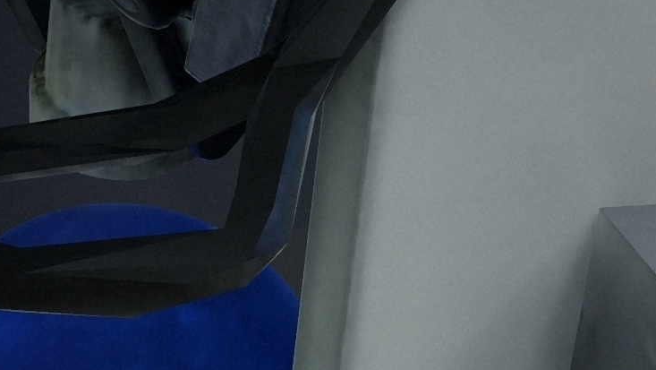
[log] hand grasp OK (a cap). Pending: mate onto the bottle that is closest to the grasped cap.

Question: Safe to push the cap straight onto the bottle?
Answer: No. Tilt the cap's back end 4° further from the camera, pivoting on its leading end. Shift the cap 3.0 mm further from the camera. Then slide it straight on.
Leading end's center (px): (121, 121)
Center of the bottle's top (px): (124, 233)
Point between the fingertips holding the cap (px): (170, 55)
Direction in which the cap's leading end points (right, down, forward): [-0.08, 0.74, 0.67]
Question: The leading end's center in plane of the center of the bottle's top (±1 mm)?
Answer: No
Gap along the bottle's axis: 22.0 mm
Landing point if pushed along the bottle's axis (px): (113, 245)
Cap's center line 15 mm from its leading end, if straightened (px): (127, 32)
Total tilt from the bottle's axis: 4°
